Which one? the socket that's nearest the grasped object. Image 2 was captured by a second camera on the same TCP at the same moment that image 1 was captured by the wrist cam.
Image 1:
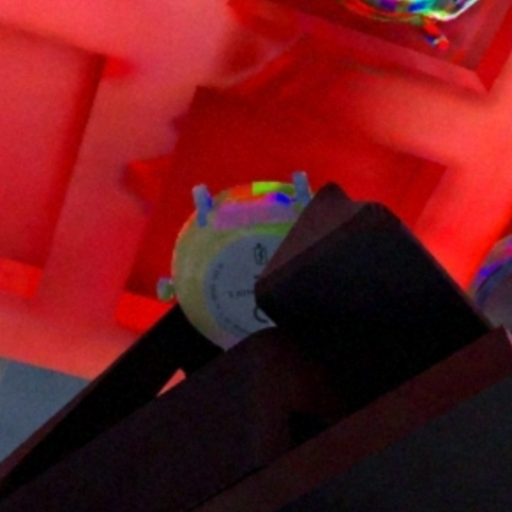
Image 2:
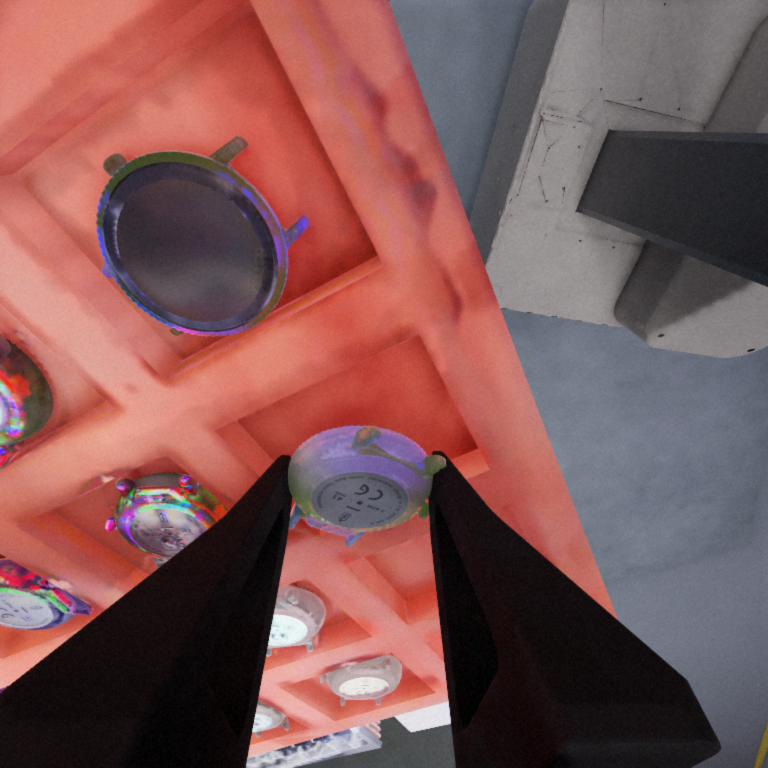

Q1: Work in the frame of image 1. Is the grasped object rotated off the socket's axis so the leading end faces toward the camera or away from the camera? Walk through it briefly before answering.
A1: Leading end at (268, 264)
10 mm back along its center line: (267, 288)
If it were straight, that would be at (269, 293)
The difference has a component of 4.5 px toward the camera
At about 3.69 px/mm, that's 4.5 / 3.69 = 1.2 mm
Its back end leans asin(1.2 / 10) = 7° that way, so its leading end points away from the camera
Answer: away
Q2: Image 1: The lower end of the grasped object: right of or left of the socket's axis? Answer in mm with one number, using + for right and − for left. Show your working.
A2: Leading end at (268, 264), socket at (271, 246)
Gap along the axis ≈ 7.5 mm
Pushed straight in, it lands at (267, 244)
Its miss has a component of 3.4 px left
Scale that way ≈ 4.28 px/mm
Offset = 3.4 / 4.28 = 0.8 mm
Answer: -0.8
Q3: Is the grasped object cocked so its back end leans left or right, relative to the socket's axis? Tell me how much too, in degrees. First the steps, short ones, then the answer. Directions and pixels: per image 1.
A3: Leading end at (268, 264)
10 mm back along its center line: (267, 288)
If it were straight, that would be at (269, 293)
The difference has a component of 2.3 px left
At about 4.67 px/mm, that's 2.3 / 4.67 = 0.5 mm
Its back end leans asin(0.5 / 10) = 3° that way, so its leading end points right
Answer: left, 3°
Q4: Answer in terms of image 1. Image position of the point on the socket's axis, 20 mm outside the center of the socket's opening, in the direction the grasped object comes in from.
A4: (274, 302)
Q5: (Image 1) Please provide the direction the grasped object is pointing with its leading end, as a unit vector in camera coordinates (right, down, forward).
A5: [0.04, -0.37, 0.93]
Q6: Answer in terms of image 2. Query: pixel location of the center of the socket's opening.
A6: (360, 451)
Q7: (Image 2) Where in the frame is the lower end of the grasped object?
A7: (361, 470)
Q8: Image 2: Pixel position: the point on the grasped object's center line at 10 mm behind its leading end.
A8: (360, 499)
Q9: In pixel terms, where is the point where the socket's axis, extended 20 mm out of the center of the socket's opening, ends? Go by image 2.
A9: (360, 500)
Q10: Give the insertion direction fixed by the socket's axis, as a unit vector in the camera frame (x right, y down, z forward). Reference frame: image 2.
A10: [-0.05, -0.54, 0.84]
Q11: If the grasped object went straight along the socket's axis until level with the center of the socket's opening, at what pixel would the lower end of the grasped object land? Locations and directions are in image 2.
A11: (361, 453)
